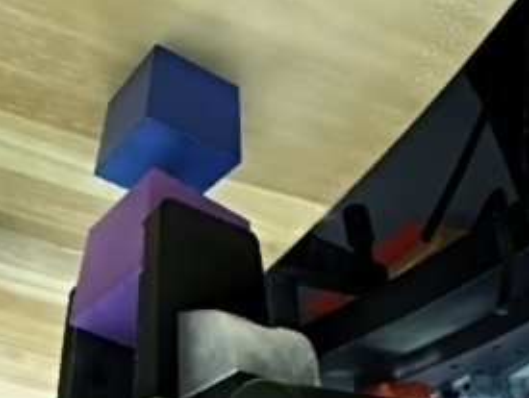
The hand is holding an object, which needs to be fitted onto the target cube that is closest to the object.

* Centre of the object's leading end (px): (168, 225)
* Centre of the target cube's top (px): (165, 170)
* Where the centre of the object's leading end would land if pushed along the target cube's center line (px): (172, 172)

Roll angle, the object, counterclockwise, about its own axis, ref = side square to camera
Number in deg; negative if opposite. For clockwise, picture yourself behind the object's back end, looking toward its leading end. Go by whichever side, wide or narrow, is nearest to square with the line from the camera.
-32.8

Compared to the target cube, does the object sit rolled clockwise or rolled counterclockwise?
Clockwise

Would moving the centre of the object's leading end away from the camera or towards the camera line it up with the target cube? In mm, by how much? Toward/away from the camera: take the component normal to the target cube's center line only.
0.7 mm towards

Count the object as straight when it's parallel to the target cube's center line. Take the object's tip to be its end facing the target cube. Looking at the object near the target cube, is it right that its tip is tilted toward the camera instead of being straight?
No
